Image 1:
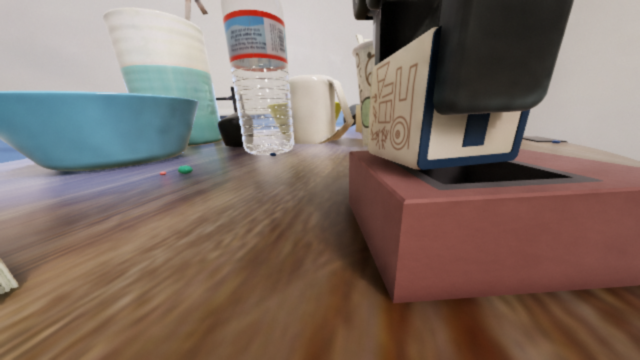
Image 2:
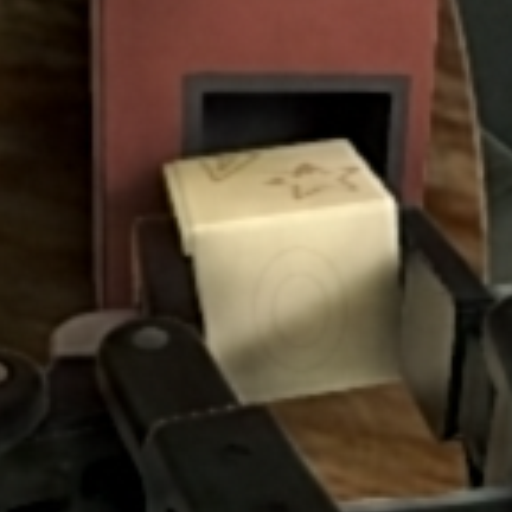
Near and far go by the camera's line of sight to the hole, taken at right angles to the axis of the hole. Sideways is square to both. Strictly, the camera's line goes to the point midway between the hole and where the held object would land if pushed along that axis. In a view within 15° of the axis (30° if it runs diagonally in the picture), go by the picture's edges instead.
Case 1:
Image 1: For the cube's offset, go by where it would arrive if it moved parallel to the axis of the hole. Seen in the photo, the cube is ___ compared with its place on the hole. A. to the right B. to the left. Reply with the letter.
B
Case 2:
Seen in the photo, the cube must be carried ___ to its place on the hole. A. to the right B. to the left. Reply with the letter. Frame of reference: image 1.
A
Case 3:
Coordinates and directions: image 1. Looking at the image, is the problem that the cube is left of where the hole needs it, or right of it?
It's left of it.
